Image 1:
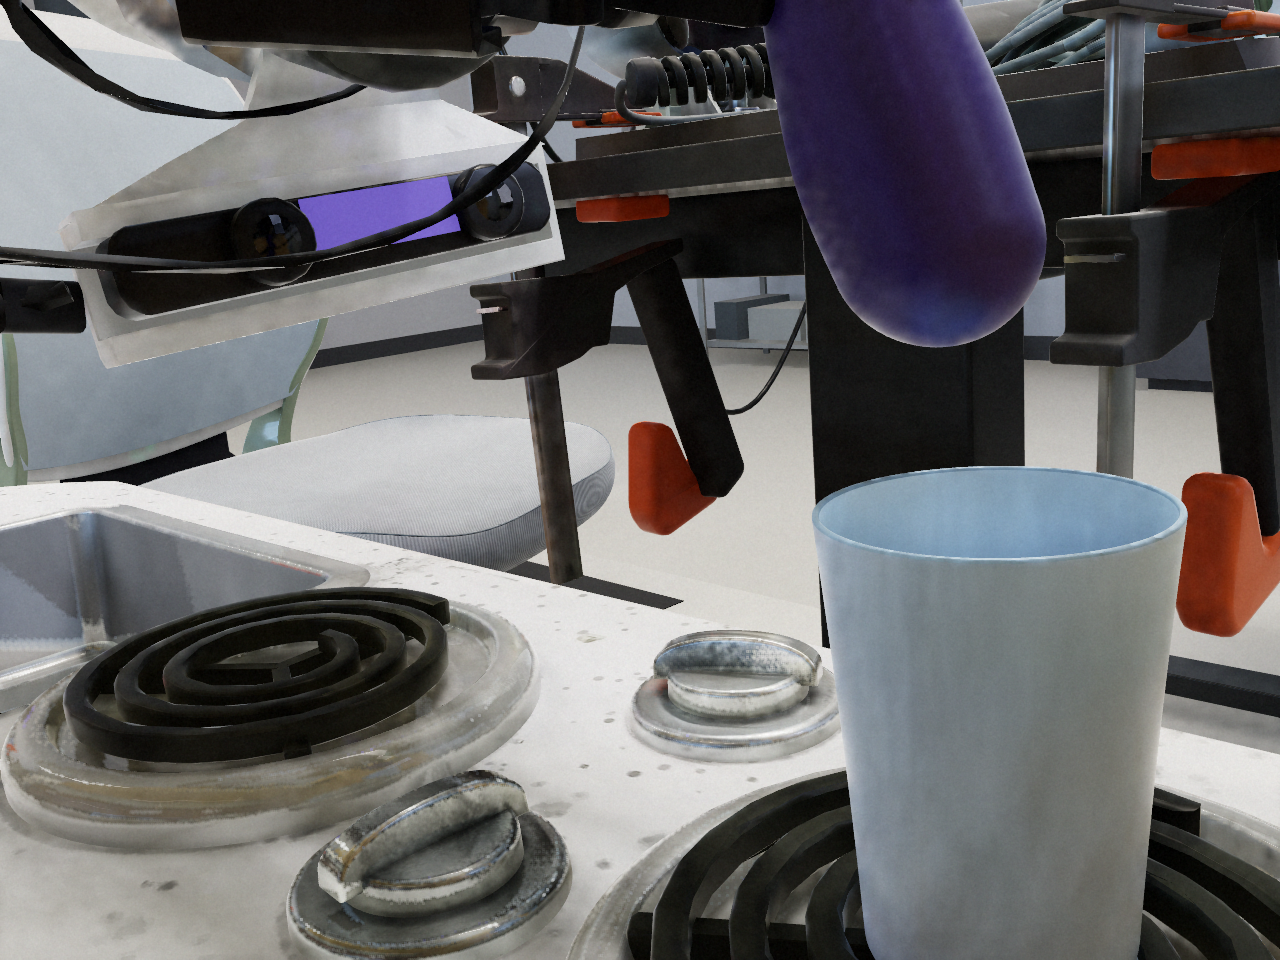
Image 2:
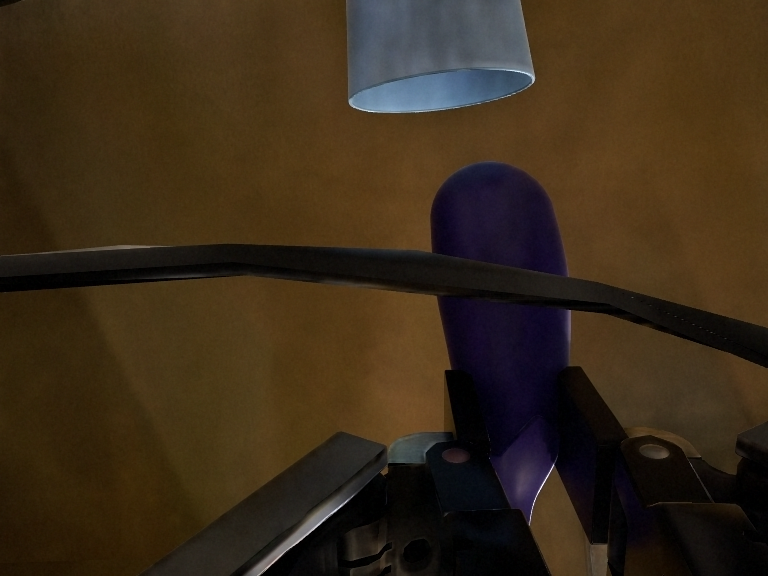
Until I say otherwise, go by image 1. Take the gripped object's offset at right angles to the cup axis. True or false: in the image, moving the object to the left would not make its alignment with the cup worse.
False

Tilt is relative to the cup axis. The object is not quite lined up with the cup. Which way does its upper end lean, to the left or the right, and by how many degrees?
To the left, 17°

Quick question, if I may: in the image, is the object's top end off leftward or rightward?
It is off 17° leftward.

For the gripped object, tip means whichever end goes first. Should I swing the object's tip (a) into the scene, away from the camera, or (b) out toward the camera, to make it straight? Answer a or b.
a

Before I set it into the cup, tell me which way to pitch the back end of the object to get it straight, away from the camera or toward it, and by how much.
Toward the camera by 12°

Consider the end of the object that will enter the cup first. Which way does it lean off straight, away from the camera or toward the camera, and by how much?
Toward the camera, 12°

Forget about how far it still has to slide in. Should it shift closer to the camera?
Yes

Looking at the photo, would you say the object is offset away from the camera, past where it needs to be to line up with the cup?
Yes

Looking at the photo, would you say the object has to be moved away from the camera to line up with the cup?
No
